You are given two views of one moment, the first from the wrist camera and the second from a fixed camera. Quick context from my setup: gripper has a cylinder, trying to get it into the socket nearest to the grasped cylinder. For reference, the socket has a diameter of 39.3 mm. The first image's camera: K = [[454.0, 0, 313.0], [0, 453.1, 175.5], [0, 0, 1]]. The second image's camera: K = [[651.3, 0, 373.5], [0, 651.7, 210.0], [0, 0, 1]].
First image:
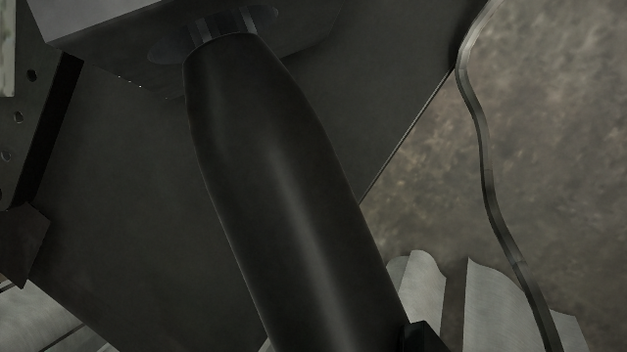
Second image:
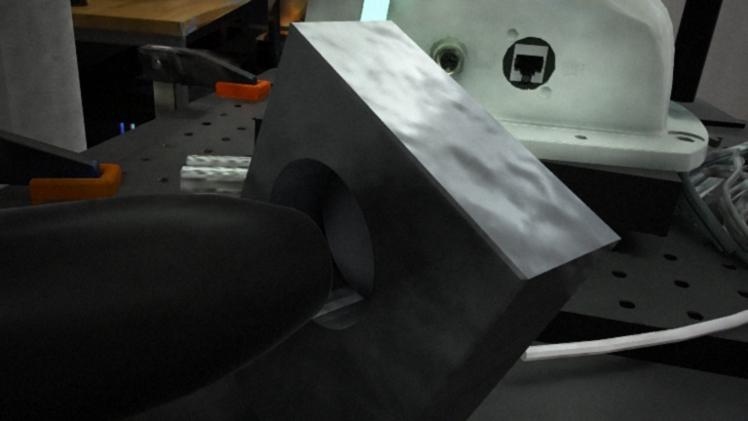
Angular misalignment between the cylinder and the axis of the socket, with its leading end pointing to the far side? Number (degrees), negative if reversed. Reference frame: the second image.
6.6

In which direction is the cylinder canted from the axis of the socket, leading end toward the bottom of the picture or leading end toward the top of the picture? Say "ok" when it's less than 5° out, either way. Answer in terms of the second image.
ok

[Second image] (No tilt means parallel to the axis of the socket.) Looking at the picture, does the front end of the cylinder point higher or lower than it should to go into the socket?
lower

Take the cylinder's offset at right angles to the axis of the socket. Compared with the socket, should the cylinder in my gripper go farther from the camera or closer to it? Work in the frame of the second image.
It should go closer to the camera.

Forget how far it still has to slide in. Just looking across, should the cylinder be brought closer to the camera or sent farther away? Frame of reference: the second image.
closer
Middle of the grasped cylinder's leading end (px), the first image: [221, 50]
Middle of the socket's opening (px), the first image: [214, 37]
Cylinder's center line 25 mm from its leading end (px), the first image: [252, 127]
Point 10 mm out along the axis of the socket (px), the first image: [227, 70]
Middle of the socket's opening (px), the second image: [316, 244]
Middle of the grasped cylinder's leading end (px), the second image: [299, 262]
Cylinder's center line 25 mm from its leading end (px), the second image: [201, 284]
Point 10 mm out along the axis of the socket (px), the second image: [278, 255]
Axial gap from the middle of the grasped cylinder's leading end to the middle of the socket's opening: 3.0 mm
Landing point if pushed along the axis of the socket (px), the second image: [310, 259]
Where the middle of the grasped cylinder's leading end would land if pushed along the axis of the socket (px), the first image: [217, 40]
